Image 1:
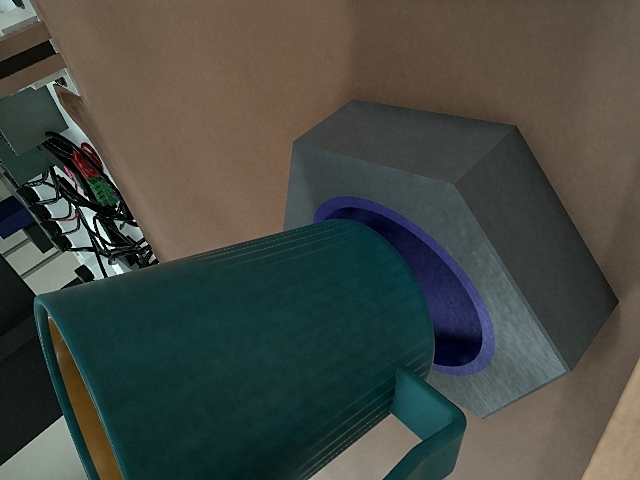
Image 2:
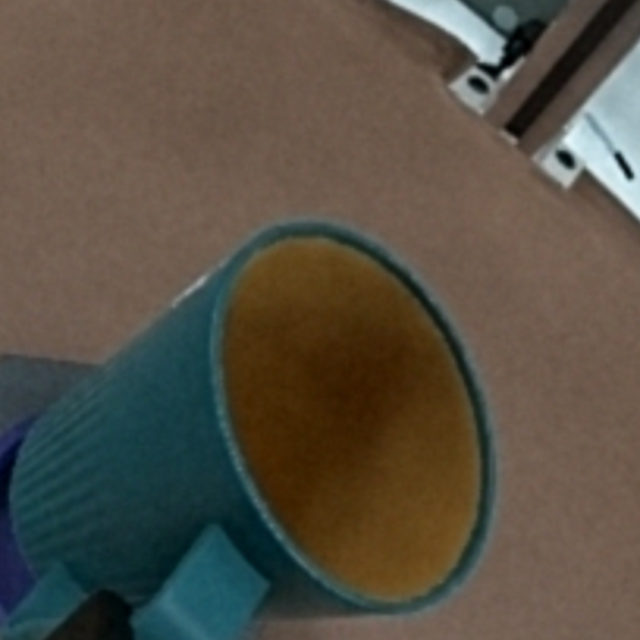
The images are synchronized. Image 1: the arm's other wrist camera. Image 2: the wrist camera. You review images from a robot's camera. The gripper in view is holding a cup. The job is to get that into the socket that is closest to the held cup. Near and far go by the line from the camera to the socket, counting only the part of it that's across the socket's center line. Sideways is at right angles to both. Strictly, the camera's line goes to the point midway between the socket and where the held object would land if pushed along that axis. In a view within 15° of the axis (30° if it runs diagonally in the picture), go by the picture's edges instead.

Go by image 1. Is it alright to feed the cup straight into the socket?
Not yet. Tilt the cup's tail end 14.6° down in the image and 12.9° farther from the camera, pivoting on its leading end. Move the cup 3.2 mm down in the image. Then guide it straight in.
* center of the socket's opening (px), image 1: (393, 290)
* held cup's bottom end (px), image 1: (362, 308)
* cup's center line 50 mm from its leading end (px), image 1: (245, 366)
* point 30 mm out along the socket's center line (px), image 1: (339, 344)
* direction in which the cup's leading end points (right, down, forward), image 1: [0.77, -0.28, 0.56]
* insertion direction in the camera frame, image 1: [0.68, -0.58, 0.44]
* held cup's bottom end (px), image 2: (119, 510)
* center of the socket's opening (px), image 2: (99, 532)
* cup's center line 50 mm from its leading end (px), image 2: (229, 466)
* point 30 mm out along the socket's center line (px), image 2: (122, 493)
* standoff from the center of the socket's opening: 13.9 mm
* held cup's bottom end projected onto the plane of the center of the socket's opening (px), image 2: (109, 527)
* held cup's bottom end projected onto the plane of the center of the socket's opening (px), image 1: (386, 284)
